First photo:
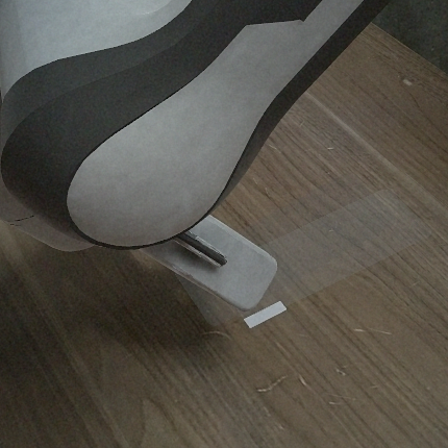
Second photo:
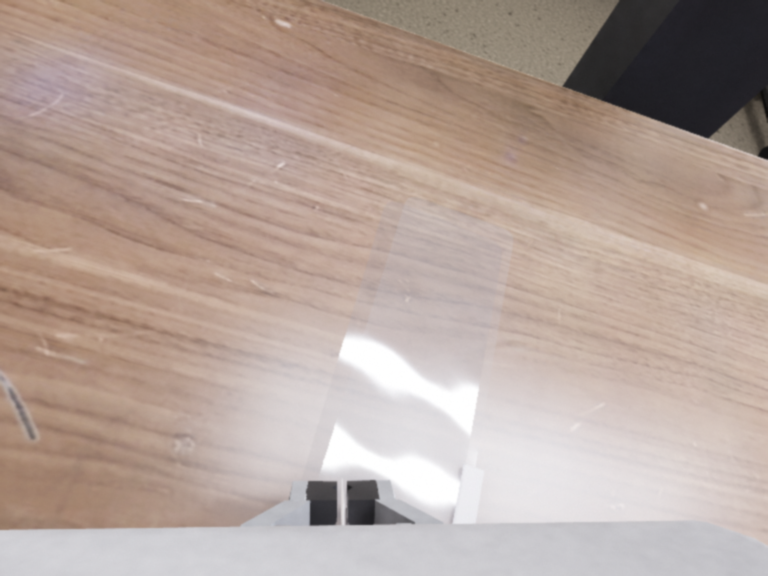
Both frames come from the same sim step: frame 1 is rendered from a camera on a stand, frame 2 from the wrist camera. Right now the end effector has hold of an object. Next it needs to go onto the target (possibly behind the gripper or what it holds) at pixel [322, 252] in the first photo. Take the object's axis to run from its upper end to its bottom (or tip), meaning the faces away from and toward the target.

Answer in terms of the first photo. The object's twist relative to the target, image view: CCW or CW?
CCW
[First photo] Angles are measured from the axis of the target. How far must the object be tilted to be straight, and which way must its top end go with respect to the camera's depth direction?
7.1 degrees, top end away from the camera
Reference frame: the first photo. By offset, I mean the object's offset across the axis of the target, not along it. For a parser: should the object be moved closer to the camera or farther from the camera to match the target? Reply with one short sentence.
It should be moved farther from the camera.
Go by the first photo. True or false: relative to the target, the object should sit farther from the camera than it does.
True
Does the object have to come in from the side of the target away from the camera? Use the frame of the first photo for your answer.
No
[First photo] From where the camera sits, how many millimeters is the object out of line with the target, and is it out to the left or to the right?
26.1 mm, to the left
